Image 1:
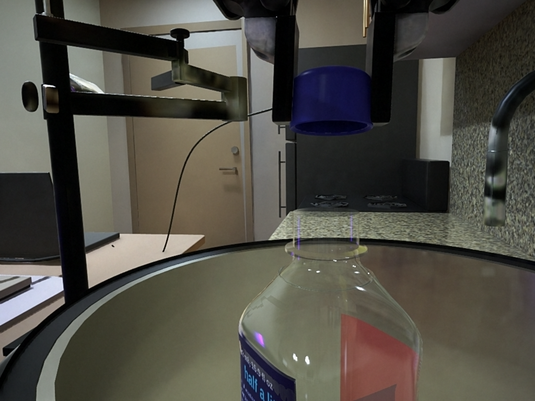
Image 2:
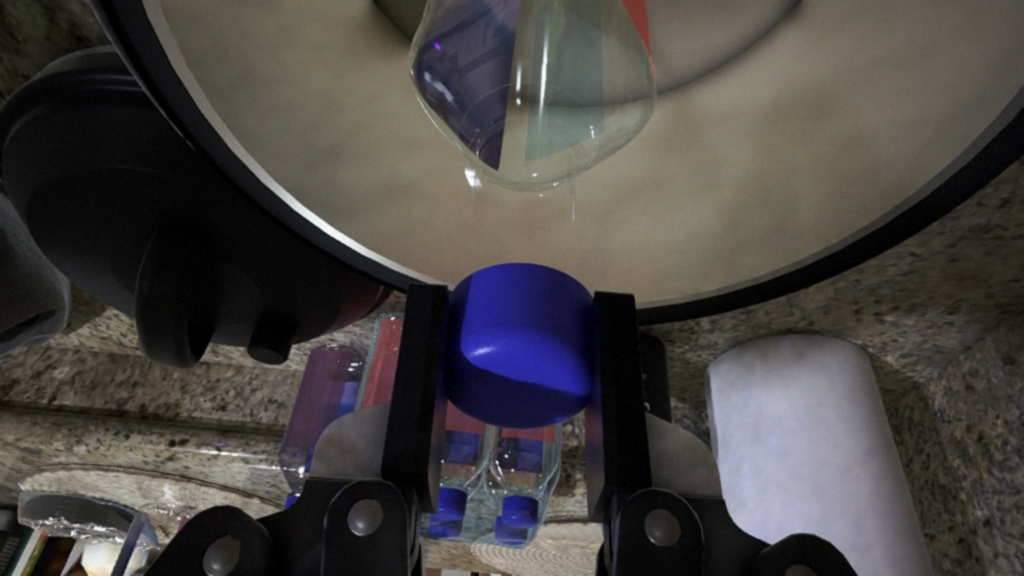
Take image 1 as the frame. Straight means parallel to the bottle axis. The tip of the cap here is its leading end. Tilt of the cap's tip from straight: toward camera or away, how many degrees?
Toward, 8°
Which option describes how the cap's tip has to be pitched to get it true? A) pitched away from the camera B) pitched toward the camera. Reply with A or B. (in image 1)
A
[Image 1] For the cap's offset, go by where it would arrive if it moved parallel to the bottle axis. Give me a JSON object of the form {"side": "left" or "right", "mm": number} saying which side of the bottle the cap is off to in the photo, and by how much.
{"side": "right", "mm": 1.7}
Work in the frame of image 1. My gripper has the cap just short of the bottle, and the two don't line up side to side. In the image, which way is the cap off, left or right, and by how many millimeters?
Right, 1.7 mm
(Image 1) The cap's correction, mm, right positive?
-1.7 mm
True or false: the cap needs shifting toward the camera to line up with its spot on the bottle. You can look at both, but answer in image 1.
True
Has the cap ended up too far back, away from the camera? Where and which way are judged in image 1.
Yes
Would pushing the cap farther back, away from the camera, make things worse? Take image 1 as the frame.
Yes
